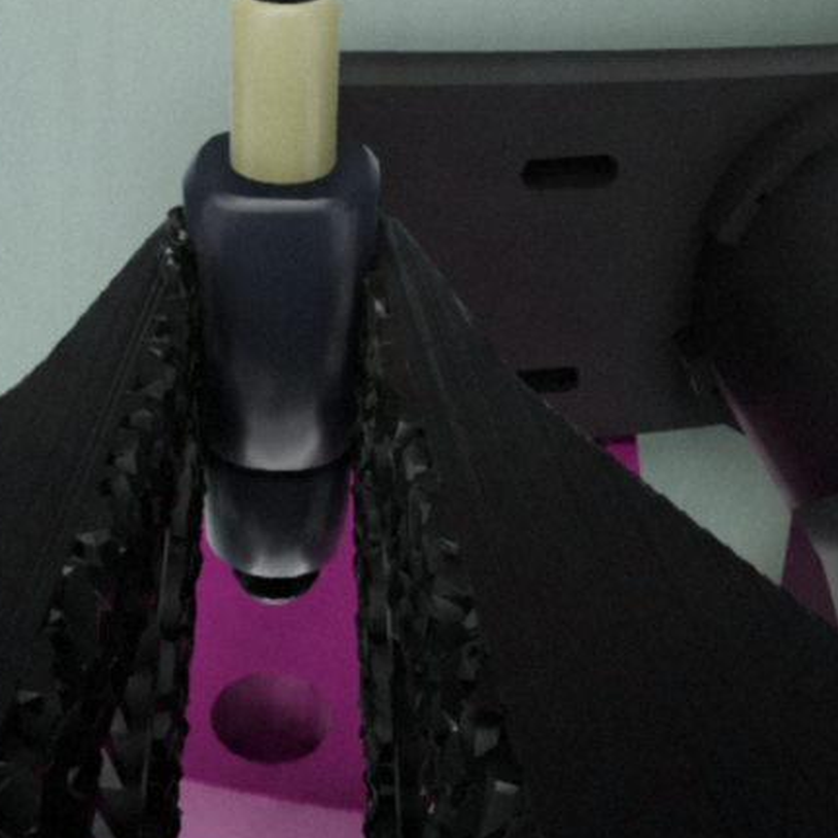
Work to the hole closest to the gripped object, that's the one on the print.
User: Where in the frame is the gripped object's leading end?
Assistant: (275, 579)
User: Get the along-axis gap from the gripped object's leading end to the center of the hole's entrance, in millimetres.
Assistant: 35.0
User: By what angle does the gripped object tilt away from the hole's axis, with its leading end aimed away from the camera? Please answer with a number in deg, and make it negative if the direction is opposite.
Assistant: -2
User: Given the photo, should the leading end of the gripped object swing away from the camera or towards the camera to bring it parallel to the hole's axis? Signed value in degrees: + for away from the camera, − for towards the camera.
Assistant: +2
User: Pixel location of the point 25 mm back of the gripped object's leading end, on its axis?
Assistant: (278, 413)
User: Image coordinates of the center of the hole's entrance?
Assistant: (271, 716)
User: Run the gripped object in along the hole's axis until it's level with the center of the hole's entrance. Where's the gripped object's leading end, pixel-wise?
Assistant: (269, 734)
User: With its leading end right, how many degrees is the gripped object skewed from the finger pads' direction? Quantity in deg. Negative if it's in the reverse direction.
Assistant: 0
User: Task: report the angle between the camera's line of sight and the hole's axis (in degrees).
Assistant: 32
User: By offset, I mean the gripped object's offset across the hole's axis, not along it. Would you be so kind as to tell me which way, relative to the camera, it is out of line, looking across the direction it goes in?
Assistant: Toward the camera
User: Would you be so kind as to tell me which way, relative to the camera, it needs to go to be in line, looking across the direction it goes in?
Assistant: Away from the camera
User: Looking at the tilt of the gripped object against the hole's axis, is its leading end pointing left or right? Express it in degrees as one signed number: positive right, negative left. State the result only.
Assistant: +1
